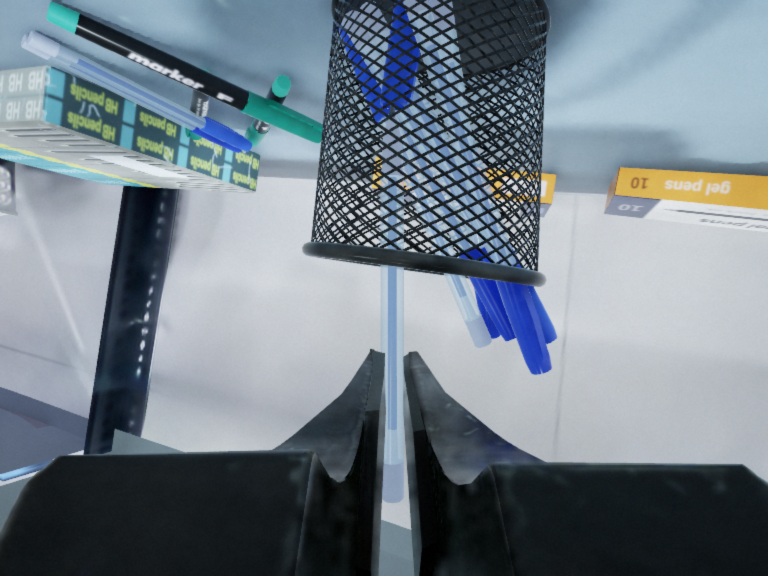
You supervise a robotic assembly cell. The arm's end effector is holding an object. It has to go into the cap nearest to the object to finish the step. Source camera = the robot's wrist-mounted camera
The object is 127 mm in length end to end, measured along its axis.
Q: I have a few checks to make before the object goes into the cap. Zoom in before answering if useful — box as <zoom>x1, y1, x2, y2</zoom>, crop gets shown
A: <zoom>360, 40, 460, 140</zoom>
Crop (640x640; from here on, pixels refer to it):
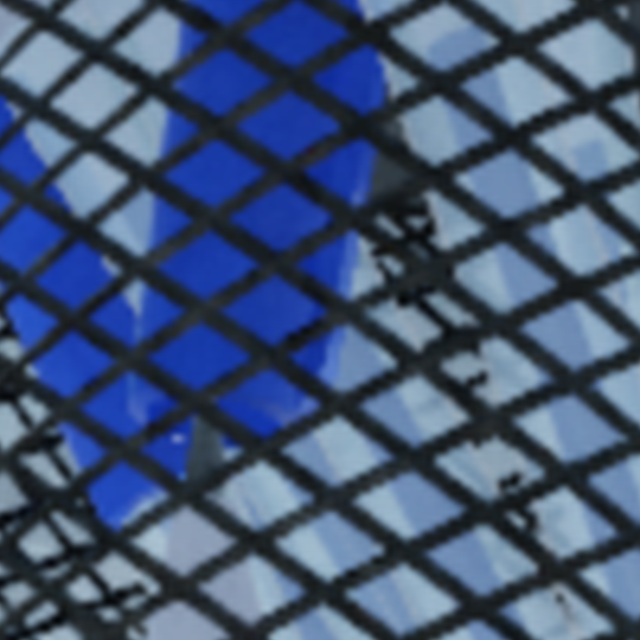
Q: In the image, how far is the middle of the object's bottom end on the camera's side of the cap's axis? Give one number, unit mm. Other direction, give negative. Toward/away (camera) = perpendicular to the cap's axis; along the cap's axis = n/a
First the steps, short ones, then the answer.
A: Leading end at (206, 389), cap at (214, 421)
Gap along the axis ≈ 1.7 mm
Pushed straight in, it lands at (210, 355)
Its miss has a component of 65.2 px nearer to the camera
Scale that way ≈ 6.97 px/mm
Offset = 65.2 / 6.97 = 9.4 mm
Final answer: 9.4
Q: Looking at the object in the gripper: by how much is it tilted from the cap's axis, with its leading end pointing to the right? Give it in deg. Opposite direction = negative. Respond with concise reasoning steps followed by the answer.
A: Leading end at (206, 389)
10 mm back along its center line: (206, 586)
If it were straight, that would be at (179, 588)
The difference has a component of 26.2 px to the right
At about 19.86 px/mm, that's 26.2 / 19.86 = 1.3 mm
Its tail end leans asin(1.3 / 10) = 7° that way, so its leading end points to the left
Final answer: -7
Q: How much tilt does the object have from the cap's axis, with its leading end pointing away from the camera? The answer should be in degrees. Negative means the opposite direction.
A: 4
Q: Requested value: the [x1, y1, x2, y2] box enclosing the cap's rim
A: [145, 395, 283, 447]
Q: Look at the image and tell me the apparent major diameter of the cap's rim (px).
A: 140 px
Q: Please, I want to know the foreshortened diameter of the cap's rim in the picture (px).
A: 49 px
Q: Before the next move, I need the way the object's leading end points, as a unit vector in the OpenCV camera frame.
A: [0.00, -1.00, 0.02]
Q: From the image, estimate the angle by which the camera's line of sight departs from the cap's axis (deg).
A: 71°
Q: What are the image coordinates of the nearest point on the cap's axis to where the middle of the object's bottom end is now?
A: (210, 454)
